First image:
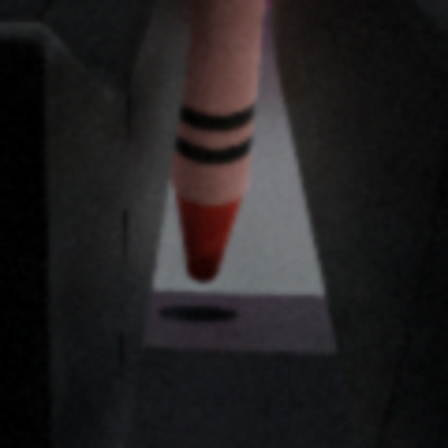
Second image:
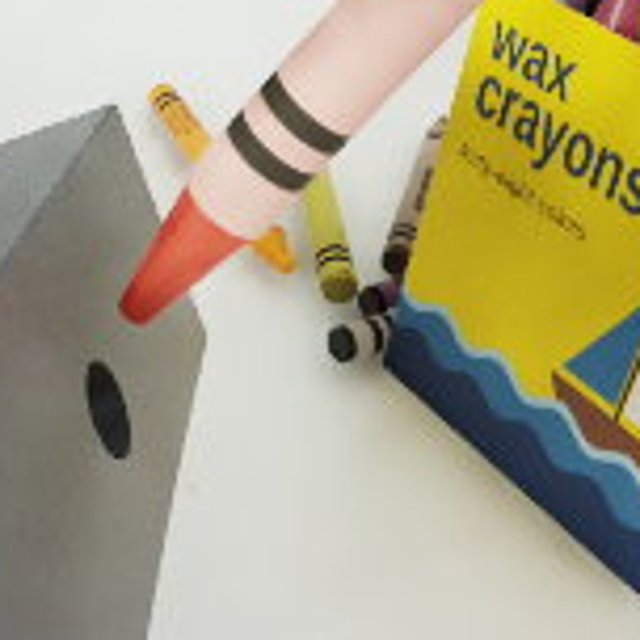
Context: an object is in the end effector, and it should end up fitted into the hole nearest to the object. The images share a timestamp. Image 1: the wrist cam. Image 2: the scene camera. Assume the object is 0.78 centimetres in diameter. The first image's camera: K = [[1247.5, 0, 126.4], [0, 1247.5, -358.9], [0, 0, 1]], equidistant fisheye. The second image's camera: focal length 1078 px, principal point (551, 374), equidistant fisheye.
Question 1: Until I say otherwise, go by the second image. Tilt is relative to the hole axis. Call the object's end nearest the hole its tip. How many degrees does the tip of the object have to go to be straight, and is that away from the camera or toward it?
19°, toward the camera
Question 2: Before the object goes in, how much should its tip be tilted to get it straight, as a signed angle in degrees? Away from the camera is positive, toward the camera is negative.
-19°
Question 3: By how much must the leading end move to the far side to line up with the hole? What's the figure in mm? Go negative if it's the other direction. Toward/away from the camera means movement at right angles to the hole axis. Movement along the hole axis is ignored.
4.4
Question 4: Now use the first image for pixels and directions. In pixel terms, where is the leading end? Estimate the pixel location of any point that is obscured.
(202, 275)
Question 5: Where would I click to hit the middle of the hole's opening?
(198, 313)
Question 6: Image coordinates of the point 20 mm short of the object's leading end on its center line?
(213, 128)
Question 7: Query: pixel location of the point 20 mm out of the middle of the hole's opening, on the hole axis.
(205, 144)
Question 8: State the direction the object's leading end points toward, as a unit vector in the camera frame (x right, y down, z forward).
[-0.02, 0.97, 0.24]
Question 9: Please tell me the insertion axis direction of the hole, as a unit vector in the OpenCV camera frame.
[-0.04, 0.95, -0.32]
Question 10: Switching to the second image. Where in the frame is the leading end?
(132, 314)
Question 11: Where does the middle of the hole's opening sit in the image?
(108, 409)
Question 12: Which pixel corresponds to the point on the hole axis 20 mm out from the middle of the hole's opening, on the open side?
(318, 349)
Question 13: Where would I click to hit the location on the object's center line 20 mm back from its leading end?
(279, 142)
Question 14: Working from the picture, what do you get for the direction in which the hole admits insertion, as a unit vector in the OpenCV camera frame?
[-0.96, 0.26, -0.03]
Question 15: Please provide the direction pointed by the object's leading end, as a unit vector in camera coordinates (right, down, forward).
[-0.71, 0.63, 0.31]
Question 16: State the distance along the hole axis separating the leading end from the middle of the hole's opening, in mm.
6.2 mm
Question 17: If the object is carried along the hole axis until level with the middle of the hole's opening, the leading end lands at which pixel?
(68, 334)
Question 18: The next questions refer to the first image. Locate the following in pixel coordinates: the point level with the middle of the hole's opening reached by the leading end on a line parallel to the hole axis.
(199, 329)
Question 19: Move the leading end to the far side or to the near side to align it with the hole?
far side
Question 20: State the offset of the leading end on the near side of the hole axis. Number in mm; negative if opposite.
8.5
